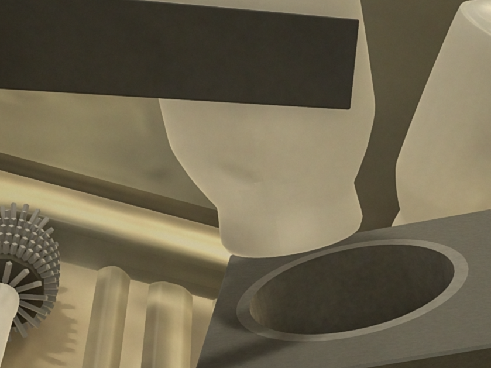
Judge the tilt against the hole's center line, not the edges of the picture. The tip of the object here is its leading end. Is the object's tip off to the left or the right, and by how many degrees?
The left, 2°
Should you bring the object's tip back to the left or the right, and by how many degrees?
The right, 2°
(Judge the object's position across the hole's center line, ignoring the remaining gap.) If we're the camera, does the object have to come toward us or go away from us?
toward us
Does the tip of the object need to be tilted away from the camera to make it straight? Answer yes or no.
yes
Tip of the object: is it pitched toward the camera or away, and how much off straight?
Toward, 5°
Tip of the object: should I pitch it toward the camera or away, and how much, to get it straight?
Away, 5°
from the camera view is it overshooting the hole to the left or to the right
to the left
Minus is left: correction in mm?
11.8 mm
